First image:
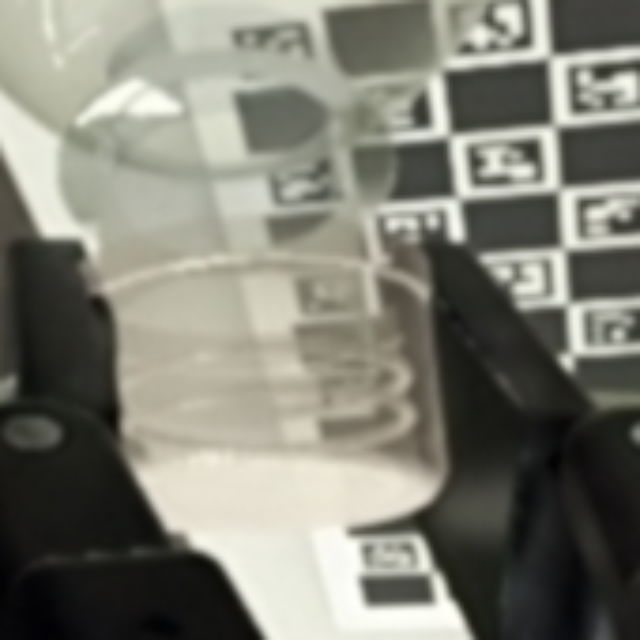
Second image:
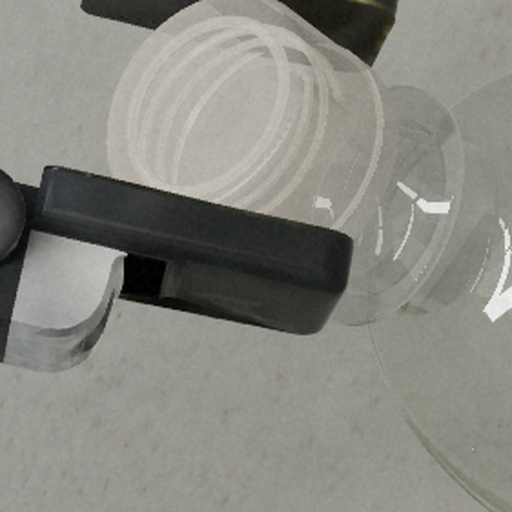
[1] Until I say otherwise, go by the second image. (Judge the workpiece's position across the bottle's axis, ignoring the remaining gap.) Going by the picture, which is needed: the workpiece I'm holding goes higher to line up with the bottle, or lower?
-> lower
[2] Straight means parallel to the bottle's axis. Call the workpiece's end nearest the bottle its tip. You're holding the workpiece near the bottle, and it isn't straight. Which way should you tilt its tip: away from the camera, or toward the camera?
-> toward
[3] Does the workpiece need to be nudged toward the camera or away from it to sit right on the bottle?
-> Toward it
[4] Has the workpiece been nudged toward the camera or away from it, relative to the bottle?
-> Away from it
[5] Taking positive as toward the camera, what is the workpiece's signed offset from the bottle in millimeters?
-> -1.3 mm
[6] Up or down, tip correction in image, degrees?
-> Up 10°
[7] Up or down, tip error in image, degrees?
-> Down 10°
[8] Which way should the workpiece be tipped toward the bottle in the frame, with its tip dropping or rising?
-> rising
